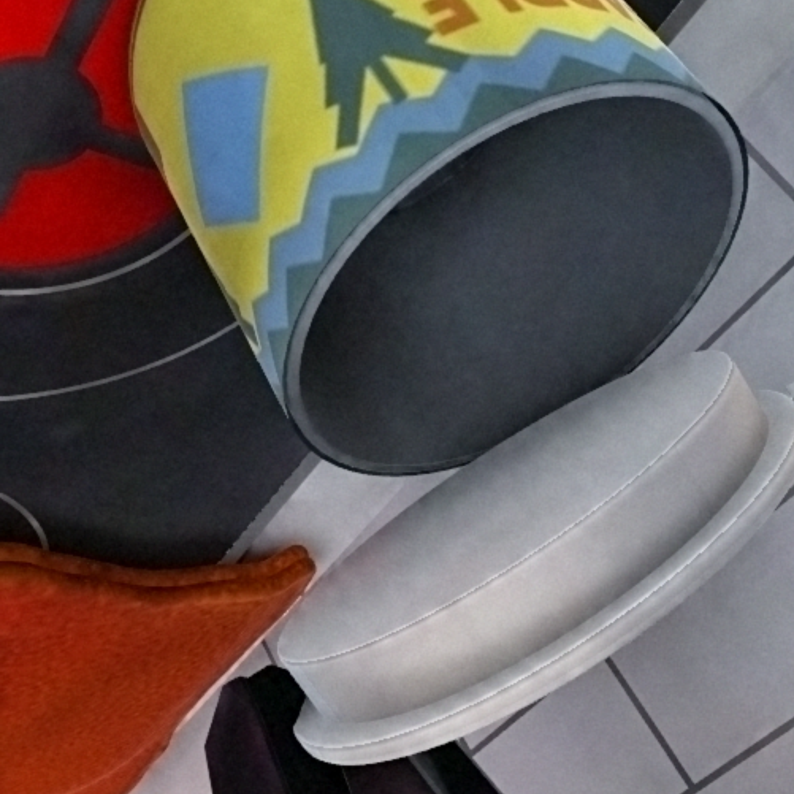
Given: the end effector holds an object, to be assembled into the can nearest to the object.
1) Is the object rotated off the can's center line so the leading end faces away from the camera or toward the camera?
toward
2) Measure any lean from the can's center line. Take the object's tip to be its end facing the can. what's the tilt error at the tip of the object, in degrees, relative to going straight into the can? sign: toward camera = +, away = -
+35°
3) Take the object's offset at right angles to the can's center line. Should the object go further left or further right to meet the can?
right
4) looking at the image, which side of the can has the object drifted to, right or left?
left
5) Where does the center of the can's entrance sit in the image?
[528, 311]
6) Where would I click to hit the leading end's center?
[496, 492]
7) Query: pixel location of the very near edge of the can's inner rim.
[451, 161]
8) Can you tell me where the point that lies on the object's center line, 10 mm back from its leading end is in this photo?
[544, 565]
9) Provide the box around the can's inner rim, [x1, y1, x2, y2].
[299, 99, 733, 467]
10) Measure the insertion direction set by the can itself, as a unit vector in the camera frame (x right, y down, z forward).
[-0.48, -0.77, 0.41]
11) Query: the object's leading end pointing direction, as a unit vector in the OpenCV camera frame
[-0.54, -0.82, -0.19]
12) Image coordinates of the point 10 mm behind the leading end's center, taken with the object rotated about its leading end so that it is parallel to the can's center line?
[541, 565]
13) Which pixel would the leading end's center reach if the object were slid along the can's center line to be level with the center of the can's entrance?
[419, 365]
